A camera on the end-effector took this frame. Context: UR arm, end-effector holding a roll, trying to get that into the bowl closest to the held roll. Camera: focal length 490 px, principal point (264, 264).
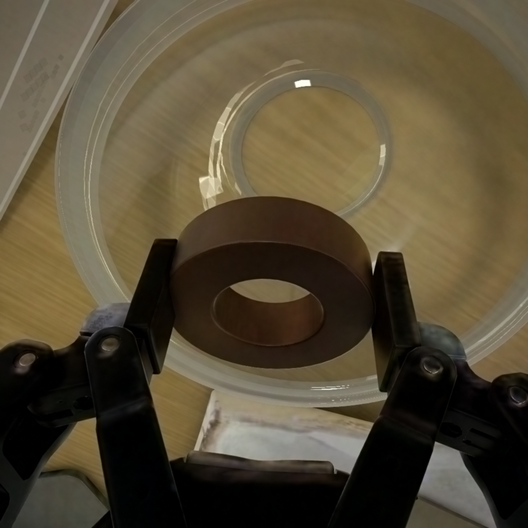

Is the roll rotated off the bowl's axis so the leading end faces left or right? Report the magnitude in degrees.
right, 1°
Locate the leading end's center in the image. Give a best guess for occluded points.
(271, 270)
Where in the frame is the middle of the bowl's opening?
(314, 241)
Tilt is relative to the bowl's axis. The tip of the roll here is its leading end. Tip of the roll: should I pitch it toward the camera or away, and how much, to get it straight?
Away, 13°
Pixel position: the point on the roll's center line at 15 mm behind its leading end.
(268, 306)
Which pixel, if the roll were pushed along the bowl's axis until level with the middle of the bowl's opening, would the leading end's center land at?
(272, 253)
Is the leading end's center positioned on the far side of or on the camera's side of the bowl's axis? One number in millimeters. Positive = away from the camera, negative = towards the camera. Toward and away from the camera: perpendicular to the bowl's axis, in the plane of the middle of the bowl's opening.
5
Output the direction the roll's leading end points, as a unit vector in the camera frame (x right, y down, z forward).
[0.07, -0.74, 0.67]
